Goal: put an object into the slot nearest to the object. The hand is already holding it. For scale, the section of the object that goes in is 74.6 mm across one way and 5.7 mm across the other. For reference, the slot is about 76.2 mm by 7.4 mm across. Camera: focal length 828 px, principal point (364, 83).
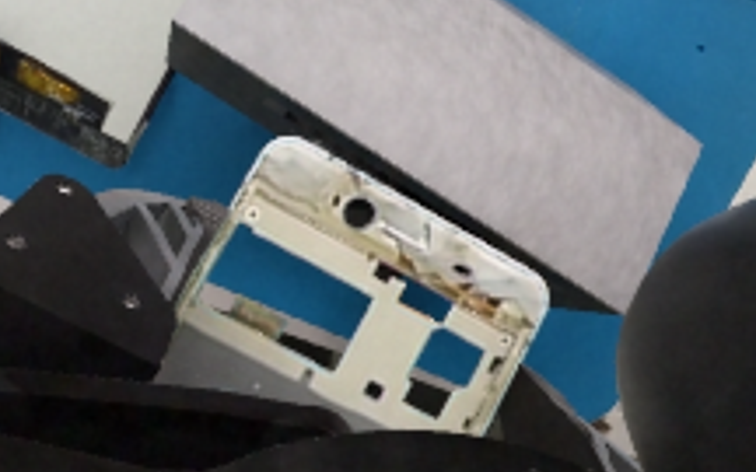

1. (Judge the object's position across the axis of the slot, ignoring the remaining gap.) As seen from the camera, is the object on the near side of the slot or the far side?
near
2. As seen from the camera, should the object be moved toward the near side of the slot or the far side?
far
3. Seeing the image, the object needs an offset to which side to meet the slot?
The left
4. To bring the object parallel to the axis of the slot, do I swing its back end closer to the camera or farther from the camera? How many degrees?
Closer, 9°
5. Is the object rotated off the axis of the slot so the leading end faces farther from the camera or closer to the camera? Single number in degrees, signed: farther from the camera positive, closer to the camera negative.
-9
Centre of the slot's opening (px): (415, 197)
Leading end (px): (419, 206)
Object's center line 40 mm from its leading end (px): (332, 366)
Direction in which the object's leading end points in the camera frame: [0.49, -0.86, 0.16]
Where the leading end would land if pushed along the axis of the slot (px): (429, 188)
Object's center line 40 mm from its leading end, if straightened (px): (330, 367)
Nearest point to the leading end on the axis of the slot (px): (405, 214)
